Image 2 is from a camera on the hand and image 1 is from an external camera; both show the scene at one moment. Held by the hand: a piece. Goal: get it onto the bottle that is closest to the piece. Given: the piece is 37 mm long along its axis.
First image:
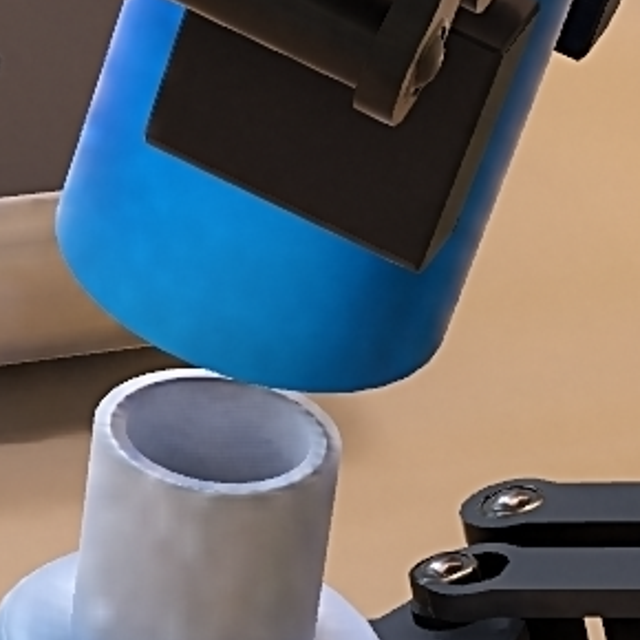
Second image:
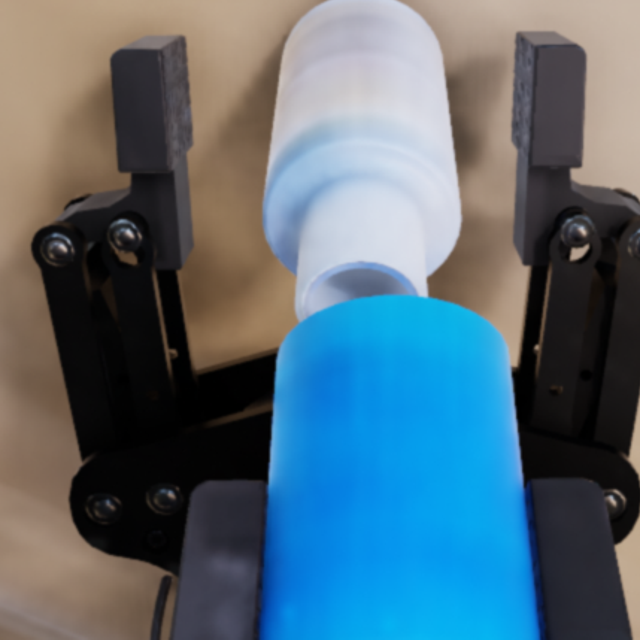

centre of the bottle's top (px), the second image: [361, 306]
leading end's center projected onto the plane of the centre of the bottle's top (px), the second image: [391, 305]
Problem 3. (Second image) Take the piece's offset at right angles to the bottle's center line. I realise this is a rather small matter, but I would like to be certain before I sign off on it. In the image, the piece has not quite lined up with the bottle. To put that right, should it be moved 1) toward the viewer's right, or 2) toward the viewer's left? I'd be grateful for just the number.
2
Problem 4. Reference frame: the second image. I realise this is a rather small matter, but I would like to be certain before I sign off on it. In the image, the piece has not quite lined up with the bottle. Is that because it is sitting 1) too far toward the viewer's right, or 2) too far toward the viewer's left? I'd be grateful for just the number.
1
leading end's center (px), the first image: [252, 268]
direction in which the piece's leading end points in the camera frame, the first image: [-0.31, 0.78, 0.54]
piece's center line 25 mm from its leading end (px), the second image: [397, 581]
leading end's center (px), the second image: [393, 367]
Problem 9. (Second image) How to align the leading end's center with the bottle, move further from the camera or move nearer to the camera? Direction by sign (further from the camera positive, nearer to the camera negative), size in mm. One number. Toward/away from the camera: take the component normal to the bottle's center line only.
0
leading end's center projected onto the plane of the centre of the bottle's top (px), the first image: [234, 407]
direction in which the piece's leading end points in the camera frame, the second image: [-0.01, -0.80, 0.61]
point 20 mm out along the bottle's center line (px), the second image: [361, 434]
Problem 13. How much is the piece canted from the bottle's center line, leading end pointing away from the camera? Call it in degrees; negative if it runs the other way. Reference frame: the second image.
-10
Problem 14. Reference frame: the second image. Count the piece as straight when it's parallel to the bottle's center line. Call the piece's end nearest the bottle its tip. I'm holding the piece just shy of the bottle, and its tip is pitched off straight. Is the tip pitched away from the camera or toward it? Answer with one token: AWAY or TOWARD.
TOWARD
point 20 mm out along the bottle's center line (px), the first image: [254, 160]
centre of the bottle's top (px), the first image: [218, 433]
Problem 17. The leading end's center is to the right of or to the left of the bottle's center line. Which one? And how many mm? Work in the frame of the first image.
right, 1 mm
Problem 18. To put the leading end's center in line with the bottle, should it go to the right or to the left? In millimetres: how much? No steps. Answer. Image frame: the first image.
left, 1 mm
